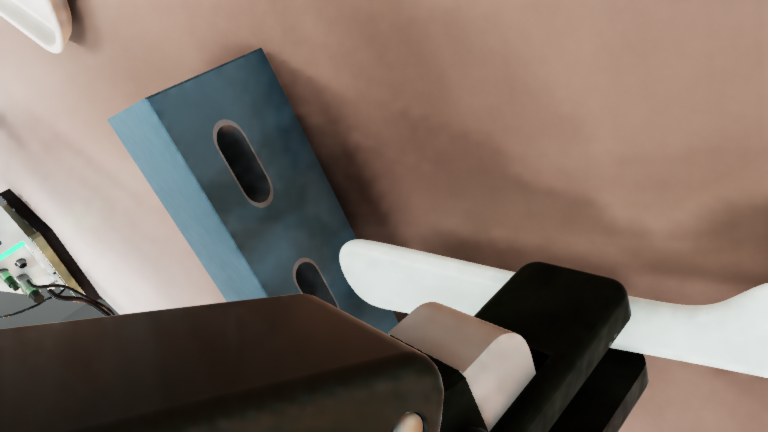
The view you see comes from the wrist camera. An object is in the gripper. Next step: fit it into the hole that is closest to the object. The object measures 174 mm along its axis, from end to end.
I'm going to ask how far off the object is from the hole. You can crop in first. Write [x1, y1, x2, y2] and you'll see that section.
[280, 150, 560, 430]
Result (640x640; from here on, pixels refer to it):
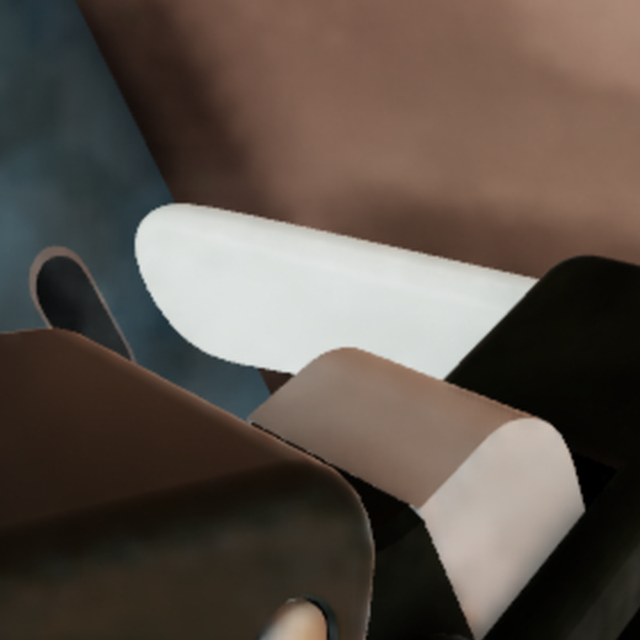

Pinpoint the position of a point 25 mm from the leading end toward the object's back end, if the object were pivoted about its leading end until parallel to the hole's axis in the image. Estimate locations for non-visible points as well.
[279, 294]

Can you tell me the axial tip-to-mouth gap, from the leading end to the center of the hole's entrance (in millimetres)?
17.7 mm

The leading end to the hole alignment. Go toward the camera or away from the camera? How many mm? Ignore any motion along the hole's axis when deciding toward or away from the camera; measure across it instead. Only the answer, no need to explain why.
away, 4.0 mm

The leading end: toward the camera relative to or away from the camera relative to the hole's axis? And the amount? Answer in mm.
toward, 4.0 mm

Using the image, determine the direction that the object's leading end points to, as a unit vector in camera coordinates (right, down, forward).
[-0.71, -0.05, 0.70]

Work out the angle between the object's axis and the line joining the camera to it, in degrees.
42 degrees

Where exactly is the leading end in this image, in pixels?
[151, 273]

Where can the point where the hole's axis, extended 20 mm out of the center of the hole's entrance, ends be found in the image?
[169, 350]

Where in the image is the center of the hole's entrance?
[86, 330]

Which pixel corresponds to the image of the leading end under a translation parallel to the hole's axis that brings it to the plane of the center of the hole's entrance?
[78, 261]

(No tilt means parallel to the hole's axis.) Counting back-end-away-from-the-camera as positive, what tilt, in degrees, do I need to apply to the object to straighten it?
-4 degrees

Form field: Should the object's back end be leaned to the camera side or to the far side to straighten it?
The back end should be leaned 4° to the camera side.

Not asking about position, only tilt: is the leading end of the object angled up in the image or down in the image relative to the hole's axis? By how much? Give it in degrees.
up, 1 degree

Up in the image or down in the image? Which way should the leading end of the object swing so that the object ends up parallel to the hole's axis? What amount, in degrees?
down, 1 degree

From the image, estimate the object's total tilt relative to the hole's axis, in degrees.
4 degrees

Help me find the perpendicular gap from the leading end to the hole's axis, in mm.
10.4 mm
